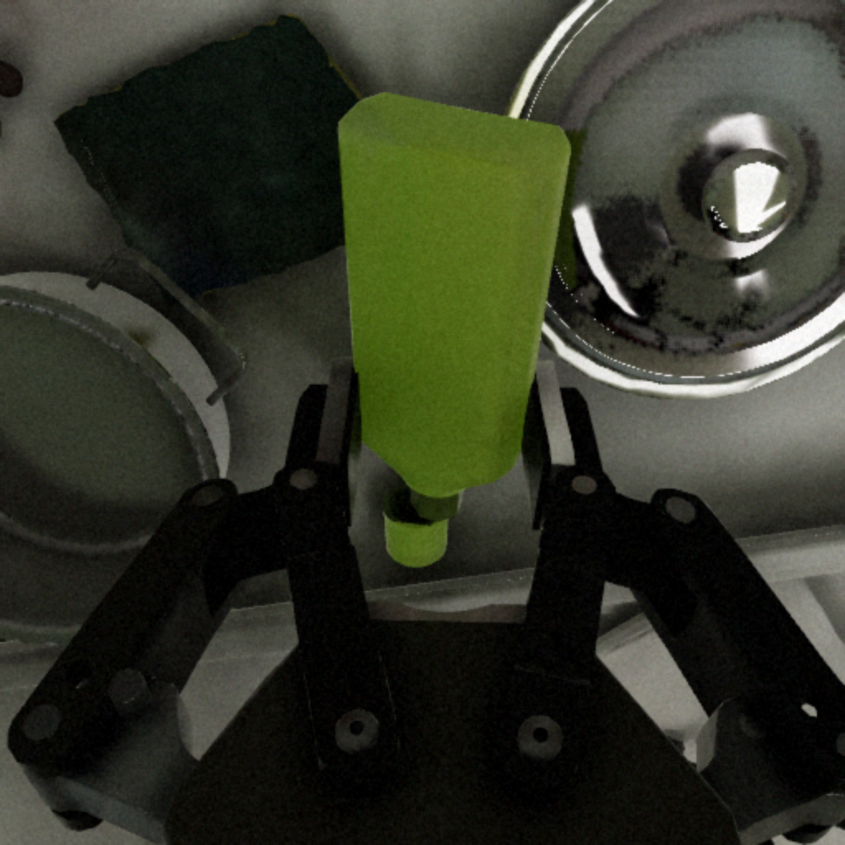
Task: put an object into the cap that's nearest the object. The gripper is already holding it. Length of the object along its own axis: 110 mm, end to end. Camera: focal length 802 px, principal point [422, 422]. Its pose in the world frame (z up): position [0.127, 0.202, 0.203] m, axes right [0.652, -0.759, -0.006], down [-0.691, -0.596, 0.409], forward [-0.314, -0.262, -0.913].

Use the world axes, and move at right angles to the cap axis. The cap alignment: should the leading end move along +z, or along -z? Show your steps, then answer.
Move right ≈ -5.7 mm, along [0.65, -0.76, 0.00]
Move to the far side ≈ 3.2 mm, along [0.16, 0.13, -0.98]
z: -5.7 × 0.0 + 3.2 × -0.98 = -3.1 mm
Final answer: -z

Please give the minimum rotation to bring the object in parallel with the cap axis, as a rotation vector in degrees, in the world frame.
[-7, 8, 1]

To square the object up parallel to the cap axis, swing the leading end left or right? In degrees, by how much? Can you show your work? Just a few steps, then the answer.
Leading end at [436, 500]
50 mm back along its center line: [442, 372]
If it were straight, that would be at [439, 347]
The difference has a component of 2.8 px right
At about 4.16 px/mm, that's 2.8 / 4.16 = 0.7 mm
Its tail end leans asin(0.7 / 50) = 1° that way, so its leading end points left
Final answer: Right, 1 degree

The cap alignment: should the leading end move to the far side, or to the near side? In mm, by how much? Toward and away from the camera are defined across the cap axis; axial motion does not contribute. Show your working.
Leading end at [436, 500], cap at [416, 504]
Gap along the axis ≈ 4.3 mm
Pushed straight in, it lands at [436, 512]
Its miss has a component of 7.5 px to the near side
Scale that way ≈ 2.36 px/mm
Offset = 7.5 / 2.36 = 3.2 mm
Final answer: Far side, 3.2 mm

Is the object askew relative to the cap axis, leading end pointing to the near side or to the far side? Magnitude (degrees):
Far side, 11 degrees

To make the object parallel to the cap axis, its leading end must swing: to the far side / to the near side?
Near side

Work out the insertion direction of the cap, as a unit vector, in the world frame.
[-0.74, -0.63, -0.21]

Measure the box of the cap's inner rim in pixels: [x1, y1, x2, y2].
[388, 486, 444, 523]

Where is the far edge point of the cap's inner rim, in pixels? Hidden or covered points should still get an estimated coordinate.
[416, 486]

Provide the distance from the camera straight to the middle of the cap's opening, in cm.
23.2 cm

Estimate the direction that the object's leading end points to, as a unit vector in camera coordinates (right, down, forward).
[-0.01, 0.68, 0.73]

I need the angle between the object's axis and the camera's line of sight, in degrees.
37 degrees
